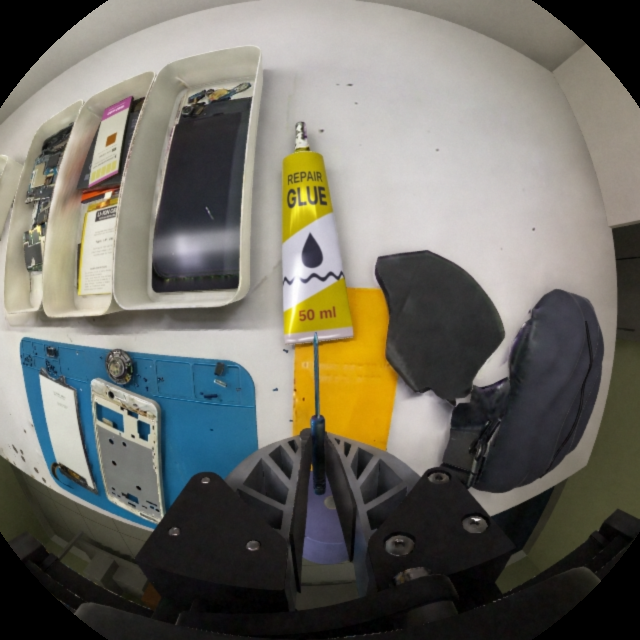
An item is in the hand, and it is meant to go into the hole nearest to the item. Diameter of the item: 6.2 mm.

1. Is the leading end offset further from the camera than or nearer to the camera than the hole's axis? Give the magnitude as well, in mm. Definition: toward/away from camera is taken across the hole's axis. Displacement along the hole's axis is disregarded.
0.6 mm further
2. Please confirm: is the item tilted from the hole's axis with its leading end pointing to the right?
Yes
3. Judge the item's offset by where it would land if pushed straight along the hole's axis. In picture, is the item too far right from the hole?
No
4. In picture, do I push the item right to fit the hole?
Yes
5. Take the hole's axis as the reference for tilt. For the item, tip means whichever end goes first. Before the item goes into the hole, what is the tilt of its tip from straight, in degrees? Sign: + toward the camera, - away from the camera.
+10°
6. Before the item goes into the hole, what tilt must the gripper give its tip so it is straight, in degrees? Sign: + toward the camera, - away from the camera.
-10°
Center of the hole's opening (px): [332, 502]
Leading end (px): [319, 491]
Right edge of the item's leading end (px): [325, 491]
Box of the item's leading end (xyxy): [313, 487, 326, 495]
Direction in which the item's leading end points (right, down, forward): [0.02, 0.98, 0.17]
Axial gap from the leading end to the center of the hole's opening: 8.5 mm
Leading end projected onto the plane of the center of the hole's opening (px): [318, 499]
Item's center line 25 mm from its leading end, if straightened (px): [322, 461]
